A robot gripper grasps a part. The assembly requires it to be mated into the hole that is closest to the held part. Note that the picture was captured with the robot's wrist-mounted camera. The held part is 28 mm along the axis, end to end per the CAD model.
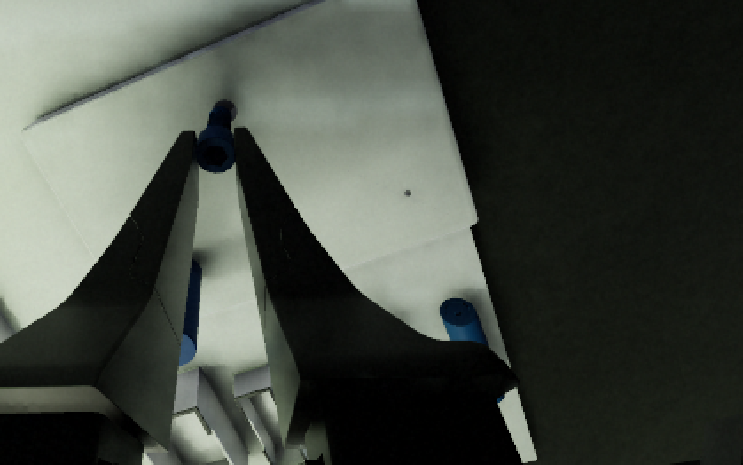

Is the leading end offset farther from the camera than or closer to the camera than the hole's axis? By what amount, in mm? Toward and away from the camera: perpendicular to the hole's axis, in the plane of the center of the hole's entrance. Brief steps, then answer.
Leading end at (220, 116), hole at (224, 112)
Gap along the axis ≈ 1.6 mm
Pushed straight in, it lands at (220, 114)
Its miss has a component of 2.7 px farther from the camera
Scale that way ≈ 2.6 px/mm
Offset = 2.7 / 2.6 = 1.0 mm
So: 1.0 mm farther
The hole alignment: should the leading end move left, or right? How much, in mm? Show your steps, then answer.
Leading end at (220, 116), hole at (224, 112)
Gap along the axis ≈ 1.6 mm
Pushed straight in, it lands at (220, 114)
Its miss has a component of 4.0 px left
Scale that way ≈ 2.72 px/mm
Offset = 4.0 / 2.72 = 1.5 mm
So: 1.5 mm right
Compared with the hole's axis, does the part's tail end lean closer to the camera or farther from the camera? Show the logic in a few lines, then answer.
If it were straight, the part would be seen about 18° from end-on
It's seen about 25° from end-on
Its tail end leans 25 - 18 = 7° farther from the camera, so its leading end points closer to the camera
So: farther
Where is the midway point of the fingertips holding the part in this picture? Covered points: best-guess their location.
(212, 140)
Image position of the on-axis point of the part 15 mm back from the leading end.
(217, 135)
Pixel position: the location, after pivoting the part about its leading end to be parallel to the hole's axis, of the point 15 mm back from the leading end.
(220, 130)
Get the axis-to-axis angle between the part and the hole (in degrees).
7
